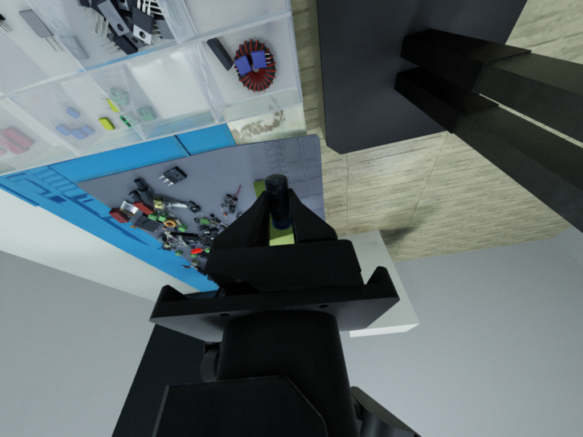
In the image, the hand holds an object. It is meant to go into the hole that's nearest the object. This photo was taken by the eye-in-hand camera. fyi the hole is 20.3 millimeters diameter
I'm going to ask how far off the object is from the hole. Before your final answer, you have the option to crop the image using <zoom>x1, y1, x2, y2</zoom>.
<zoom>230, 170, 330, 270</zoom>
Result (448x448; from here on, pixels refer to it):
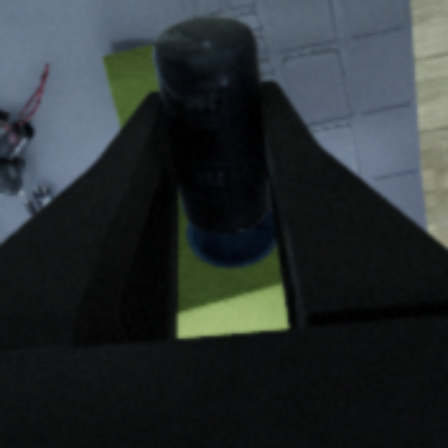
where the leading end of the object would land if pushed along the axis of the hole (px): (237, 265)

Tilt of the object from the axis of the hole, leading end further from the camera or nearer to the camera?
nearer

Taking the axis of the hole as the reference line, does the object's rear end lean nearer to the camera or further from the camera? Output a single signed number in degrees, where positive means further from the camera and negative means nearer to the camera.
11
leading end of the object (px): (228, 209)
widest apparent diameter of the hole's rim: 85 px
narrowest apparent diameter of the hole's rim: 67 px

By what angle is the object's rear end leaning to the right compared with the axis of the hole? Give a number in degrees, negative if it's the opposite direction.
0

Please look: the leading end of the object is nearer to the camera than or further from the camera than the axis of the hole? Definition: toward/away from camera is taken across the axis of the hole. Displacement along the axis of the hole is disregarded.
nearer

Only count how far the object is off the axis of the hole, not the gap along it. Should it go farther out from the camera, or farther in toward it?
Farther out from the camera, 11 mm.
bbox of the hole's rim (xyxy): [192, 196, 276, 263]
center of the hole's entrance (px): (234, 229)
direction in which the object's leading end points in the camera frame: [0.08, 0.76, 0.64]
